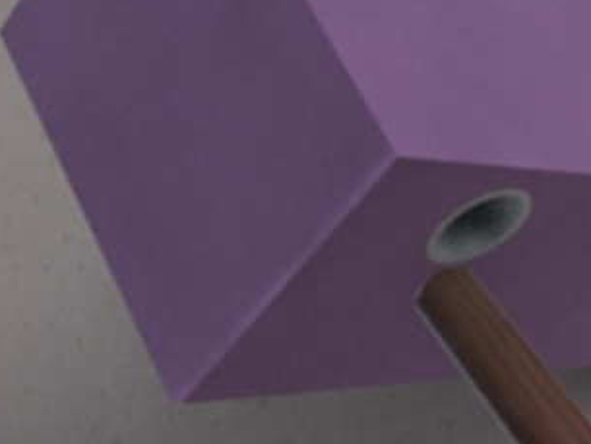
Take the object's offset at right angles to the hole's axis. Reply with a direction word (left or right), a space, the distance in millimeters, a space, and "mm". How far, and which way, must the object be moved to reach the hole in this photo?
right 5.0 mm
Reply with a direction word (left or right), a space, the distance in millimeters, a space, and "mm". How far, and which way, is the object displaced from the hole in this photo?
left 5.0 mm
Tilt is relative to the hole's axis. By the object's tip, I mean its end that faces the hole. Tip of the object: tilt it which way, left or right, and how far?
7° to the right
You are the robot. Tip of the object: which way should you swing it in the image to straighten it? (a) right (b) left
a
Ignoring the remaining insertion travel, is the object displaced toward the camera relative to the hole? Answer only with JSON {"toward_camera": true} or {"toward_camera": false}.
{"toward_camera": true}
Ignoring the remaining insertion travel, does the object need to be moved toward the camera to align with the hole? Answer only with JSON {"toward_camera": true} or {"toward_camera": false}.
{"toward_camera": false}
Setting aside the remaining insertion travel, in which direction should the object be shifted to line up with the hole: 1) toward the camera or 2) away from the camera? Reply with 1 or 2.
2
